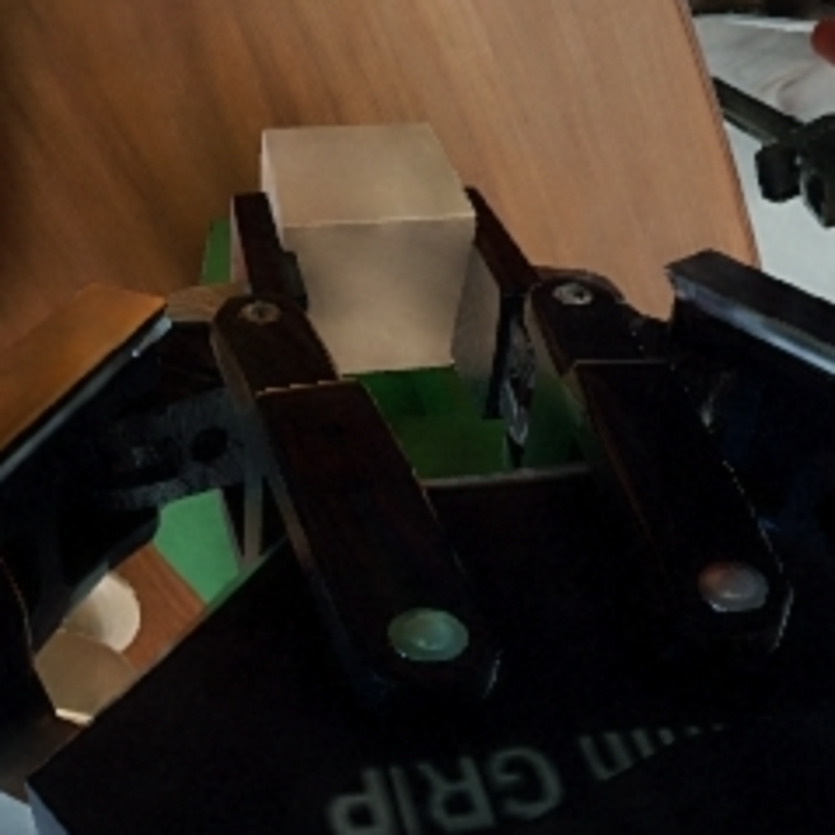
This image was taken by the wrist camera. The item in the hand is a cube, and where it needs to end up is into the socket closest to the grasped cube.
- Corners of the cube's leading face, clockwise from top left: (257, 269), (413, 261), (453, 367), (276, 379)
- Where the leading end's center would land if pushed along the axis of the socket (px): (345, 390)
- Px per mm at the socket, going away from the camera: 2.9
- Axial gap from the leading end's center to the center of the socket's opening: 14.6 mm
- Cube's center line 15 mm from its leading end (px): (357, 242)
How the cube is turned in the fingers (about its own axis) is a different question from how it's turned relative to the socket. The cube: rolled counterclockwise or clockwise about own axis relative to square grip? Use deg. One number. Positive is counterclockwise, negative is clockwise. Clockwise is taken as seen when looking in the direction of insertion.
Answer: 0
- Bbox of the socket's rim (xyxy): [248, 319, 457, 423]
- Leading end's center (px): (350, 316)
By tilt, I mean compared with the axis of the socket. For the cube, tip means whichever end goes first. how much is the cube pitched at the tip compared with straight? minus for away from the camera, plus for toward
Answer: -10°
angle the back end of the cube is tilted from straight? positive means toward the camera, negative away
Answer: +10°
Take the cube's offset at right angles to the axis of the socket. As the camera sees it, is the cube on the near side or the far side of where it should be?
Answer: the near side
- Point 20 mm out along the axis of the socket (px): (353, 267)
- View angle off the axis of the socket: 59°
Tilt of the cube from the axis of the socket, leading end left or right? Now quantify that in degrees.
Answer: 1° left
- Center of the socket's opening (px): (346, 367)
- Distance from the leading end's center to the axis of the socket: 7.9 mm
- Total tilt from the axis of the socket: 10°
